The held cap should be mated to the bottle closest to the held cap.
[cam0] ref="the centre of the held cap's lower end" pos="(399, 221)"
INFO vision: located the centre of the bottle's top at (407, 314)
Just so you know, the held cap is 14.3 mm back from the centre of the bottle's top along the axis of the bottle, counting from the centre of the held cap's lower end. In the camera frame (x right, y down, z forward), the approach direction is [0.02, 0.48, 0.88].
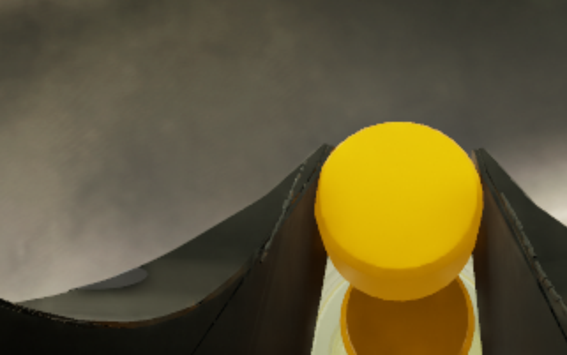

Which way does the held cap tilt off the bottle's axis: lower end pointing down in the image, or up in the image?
Down

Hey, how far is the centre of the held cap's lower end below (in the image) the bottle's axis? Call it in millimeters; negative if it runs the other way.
-17

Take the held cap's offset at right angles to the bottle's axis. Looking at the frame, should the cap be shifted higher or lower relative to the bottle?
Lower
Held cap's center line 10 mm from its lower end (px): (398, 202)
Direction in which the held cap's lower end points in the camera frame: [0.03, 0.58, 0.82]
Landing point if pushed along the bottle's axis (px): (399, 238)
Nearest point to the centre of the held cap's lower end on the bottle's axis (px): (407, 304)
